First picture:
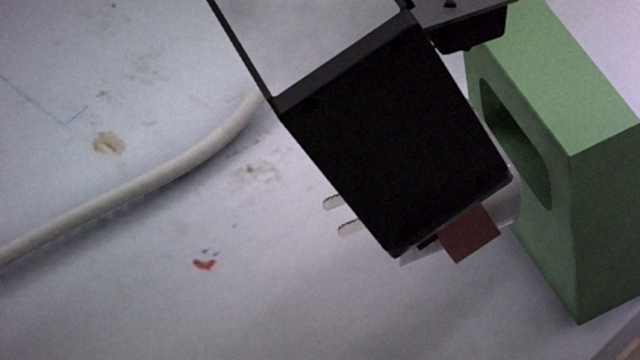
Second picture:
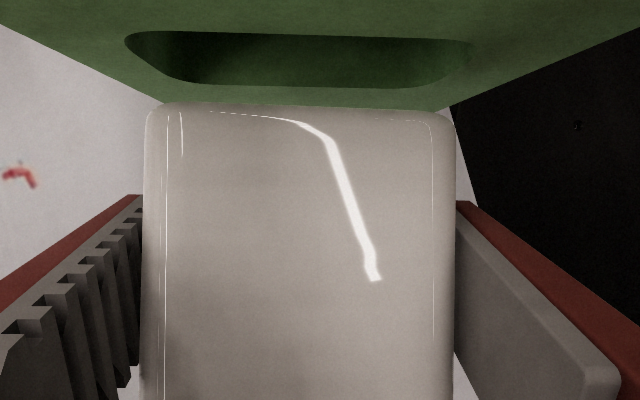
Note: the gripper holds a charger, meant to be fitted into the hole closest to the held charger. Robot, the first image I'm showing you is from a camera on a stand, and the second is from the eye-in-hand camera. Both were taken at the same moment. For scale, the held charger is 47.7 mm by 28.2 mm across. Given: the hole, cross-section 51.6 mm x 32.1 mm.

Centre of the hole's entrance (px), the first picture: x=515, y=144
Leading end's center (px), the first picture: x=492, y=155
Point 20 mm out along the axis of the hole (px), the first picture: x=465, y=167
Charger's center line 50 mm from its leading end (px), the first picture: x=366, y=206
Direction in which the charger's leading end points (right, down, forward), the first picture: [0.91, -0.36, 0.22]
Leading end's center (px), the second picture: x=303, y=122
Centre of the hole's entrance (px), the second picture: x=304, y=67
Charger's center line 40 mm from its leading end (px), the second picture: x=299, y=356
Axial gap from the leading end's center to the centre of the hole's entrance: 9 mm
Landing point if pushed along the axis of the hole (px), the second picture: x=303, y=68
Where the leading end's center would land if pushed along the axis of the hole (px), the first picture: x=515, y=145
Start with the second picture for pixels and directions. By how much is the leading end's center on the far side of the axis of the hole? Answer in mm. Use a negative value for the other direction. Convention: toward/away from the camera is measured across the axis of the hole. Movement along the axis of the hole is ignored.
1
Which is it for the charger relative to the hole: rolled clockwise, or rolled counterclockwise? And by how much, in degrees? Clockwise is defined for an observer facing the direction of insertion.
Clockwise, 2°
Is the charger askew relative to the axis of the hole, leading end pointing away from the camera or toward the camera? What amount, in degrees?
Away, 6°
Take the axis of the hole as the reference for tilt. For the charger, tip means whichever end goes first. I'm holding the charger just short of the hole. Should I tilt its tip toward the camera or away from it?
Toward the camera.
